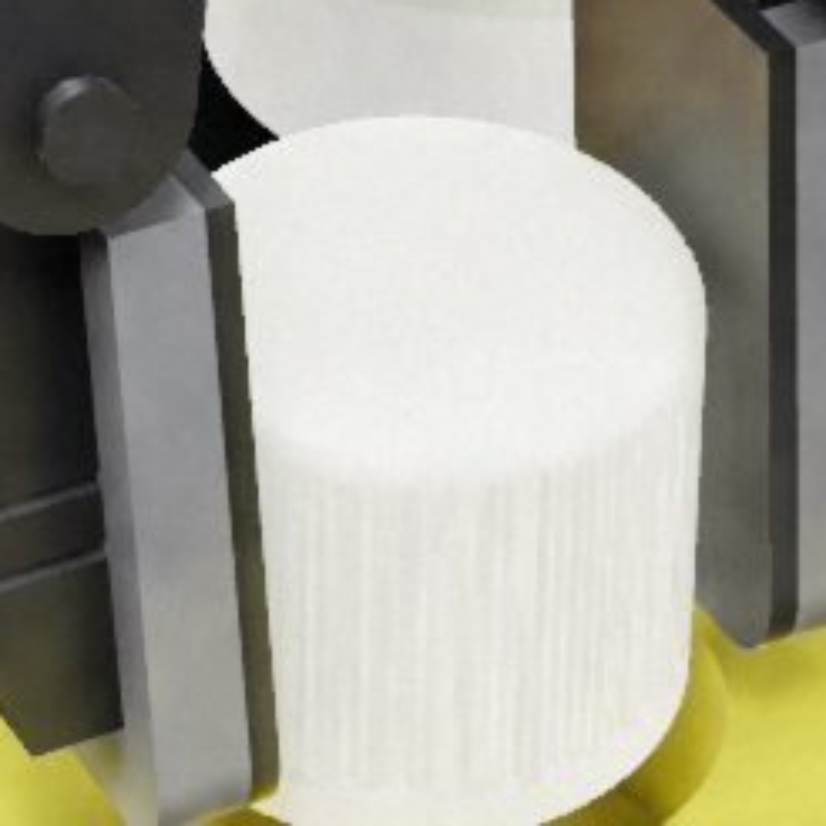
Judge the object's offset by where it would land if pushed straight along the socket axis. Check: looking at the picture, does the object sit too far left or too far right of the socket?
Too far left

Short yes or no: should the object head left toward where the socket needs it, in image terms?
No

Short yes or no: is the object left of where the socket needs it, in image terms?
Yes

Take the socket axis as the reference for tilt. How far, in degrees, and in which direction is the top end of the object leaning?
2.4° to the right

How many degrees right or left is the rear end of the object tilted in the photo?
2.4° right.

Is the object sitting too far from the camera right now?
Yes

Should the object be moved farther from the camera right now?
No

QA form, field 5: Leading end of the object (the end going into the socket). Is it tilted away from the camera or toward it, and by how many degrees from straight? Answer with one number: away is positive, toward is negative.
5.9°

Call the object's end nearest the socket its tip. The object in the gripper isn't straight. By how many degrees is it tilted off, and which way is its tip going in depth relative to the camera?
5.9°, tip away from the camera
